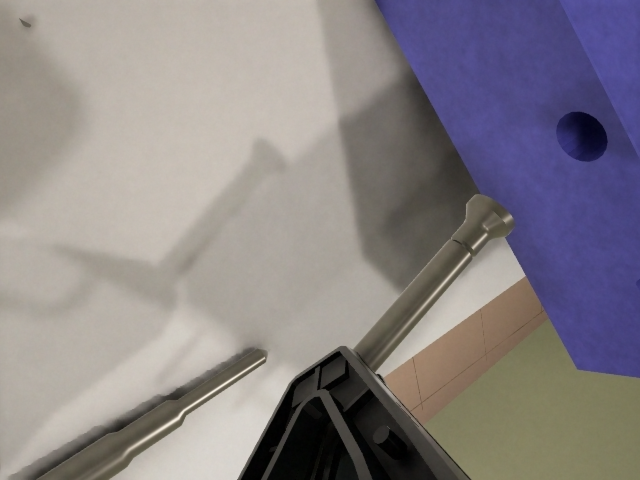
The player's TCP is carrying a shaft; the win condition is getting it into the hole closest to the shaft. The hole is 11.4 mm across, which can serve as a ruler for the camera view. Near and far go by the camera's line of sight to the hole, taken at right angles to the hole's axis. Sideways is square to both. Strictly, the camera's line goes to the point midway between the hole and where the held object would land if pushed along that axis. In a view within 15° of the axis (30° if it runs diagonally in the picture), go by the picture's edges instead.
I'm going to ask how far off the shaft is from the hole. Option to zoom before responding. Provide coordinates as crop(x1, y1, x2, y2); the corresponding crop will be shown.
crop(280, 80, 640, 440)
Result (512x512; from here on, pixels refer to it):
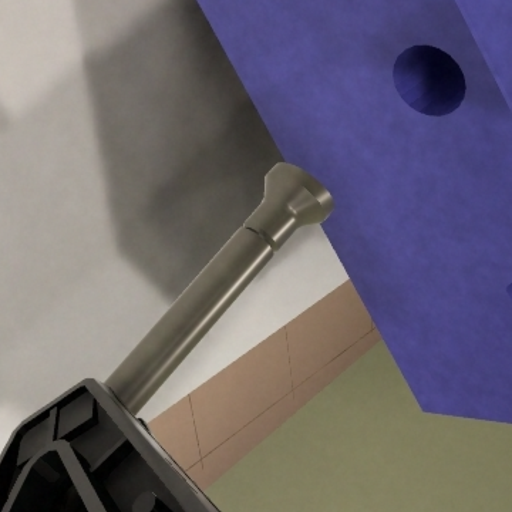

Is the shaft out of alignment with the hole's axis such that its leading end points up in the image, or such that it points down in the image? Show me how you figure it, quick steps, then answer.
Leading end at (305, 185)
30 mm back along its center line: (166, 344)
If it were straight, that would be at (151, 301)
The difference has a component of 45.5 px down in the image
At about 7.81 px/mm, that's 45.5 / 7.81 = 5.8 mm
Its back end leans asin(5.8 / 30) = 11° that way, so its leading end points up in the image
=> up

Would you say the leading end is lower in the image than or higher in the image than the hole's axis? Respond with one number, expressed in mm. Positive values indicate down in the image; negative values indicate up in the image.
1.4

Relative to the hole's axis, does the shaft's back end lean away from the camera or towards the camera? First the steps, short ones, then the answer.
If it were straight, the shaft would be seen about 51° from end-on
It's seen about 67° from end-on
Its back end leans 67 - 51 = 16° away from the camera, so its leading end points towards the camera
=> away

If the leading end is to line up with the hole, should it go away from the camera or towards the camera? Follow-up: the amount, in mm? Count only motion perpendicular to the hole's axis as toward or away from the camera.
towards, 5.0 mm

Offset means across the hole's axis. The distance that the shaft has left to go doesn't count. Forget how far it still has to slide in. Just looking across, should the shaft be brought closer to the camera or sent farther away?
closer

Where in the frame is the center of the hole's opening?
(428, 81)

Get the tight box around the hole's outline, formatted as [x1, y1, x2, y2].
[393, 44, 465, 115]

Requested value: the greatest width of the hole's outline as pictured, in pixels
79 px

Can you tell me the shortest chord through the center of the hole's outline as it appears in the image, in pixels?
64 px

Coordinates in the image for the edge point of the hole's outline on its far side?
(403, 100)

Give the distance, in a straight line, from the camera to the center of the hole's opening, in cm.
12.9 cm

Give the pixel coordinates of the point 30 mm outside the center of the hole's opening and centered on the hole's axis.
(295, 179)

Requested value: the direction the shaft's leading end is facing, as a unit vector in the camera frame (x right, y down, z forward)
[0.67, -0.72, 0.16]

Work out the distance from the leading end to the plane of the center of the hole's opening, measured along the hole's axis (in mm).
25.3 mm

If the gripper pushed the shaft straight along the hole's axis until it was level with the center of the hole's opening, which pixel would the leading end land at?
(412, 104)
